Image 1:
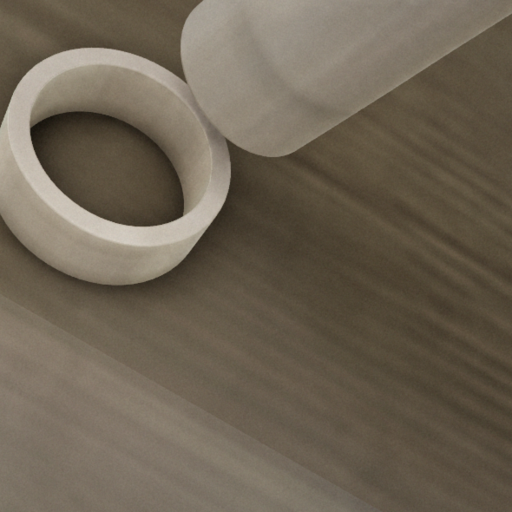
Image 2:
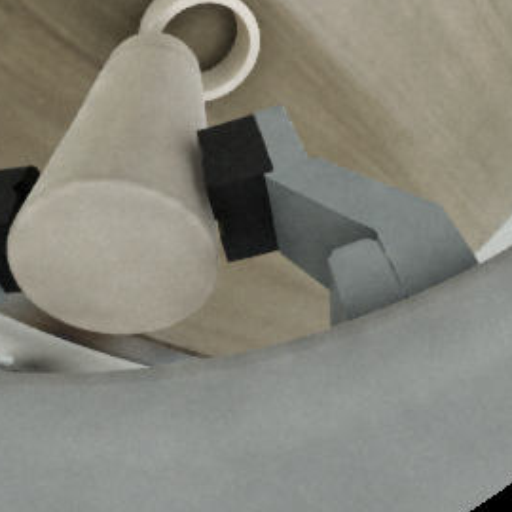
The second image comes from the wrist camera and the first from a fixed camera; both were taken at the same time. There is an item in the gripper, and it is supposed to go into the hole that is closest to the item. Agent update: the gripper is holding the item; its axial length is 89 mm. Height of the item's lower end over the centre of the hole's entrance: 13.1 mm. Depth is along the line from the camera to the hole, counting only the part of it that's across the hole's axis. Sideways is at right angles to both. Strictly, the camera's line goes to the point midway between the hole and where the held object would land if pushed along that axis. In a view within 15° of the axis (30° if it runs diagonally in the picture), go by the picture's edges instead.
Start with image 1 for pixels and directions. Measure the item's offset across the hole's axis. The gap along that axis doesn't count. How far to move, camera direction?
15.5 mm toward the camera.

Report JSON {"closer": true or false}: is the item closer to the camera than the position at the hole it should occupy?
{"closer": false}

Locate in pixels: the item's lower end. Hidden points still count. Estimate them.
(247, 78)

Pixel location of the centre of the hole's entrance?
(123, 142)

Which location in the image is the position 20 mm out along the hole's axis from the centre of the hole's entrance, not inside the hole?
(164, 68)

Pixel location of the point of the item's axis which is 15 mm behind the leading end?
(306, 35)

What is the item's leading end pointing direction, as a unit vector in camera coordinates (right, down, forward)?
[-0.60, 0.32, 0.74]

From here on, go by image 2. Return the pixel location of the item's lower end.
(152, 78)

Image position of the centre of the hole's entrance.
(204, 49)

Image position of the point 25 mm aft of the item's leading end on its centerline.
(146, 107)

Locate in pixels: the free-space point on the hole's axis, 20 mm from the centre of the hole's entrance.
(221, 76)

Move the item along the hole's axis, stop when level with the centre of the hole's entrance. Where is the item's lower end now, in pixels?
(146, 60)

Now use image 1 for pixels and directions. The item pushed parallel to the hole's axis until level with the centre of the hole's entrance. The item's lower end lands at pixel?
(217, 123)

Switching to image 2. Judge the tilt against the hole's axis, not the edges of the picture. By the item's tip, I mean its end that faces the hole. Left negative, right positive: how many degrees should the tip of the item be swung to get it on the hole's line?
-6.7°

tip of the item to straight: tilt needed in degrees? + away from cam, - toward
-14.3°

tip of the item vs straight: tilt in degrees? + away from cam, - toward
+14.3°
